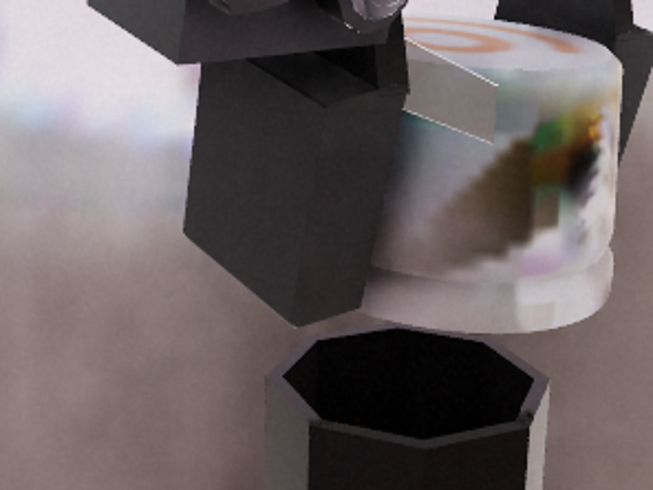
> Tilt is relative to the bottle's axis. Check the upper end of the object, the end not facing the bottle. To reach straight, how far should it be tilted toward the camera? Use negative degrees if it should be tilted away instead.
-2.0°
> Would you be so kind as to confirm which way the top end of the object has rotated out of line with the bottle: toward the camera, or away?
Toward
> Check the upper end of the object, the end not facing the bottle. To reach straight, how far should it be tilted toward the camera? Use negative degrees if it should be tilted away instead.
-2.0°
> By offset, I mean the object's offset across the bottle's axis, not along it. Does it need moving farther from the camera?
No.
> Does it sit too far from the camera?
Yes.
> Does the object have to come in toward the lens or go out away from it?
in
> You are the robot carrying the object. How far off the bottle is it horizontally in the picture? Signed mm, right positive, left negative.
+2.0 mm
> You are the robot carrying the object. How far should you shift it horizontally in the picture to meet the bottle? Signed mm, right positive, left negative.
-2.0 mm
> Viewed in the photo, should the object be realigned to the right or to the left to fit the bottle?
Left
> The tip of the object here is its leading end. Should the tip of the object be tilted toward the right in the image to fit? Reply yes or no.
yes
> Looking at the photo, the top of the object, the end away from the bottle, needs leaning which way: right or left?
left
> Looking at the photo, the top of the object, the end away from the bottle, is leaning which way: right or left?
right
